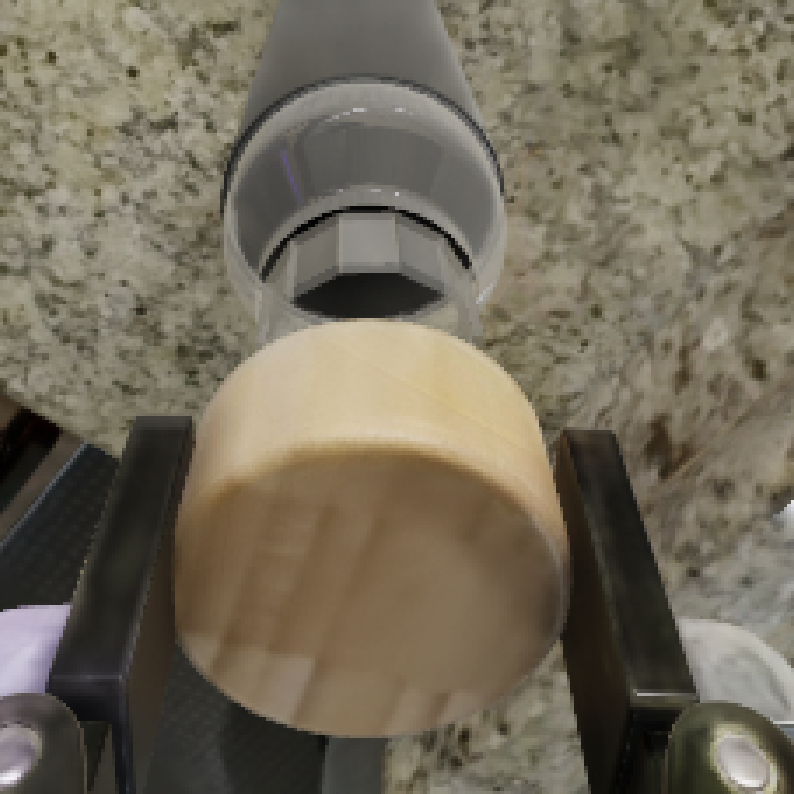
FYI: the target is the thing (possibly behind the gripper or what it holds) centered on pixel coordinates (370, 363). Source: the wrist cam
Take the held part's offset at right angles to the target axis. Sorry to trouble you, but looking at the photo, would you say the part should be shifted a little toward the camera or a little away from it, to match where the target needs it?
away

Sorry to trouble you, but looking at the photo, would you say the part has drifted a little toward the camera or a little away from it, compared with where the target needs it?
toward

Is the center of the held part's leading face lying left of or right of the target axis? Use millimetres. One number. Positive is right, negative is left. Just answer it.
-0.8

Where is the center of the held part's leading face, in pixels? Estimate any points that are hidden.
(369, 464)

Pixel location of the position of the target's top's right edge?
(486, 358)

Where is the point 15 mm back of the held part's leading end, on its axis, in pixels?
(369, 549)

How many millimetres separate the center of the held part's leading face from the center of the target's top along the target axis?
38.5 mm

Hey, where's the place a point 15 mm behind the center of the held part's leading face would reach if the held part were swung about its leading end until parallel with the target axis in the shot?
(371, 547)

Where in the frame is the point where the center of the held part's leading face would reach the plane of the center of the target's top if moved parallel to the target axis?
(364, 315)

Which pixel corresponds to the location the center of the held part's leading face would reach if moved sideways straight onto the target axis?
(376, 521)
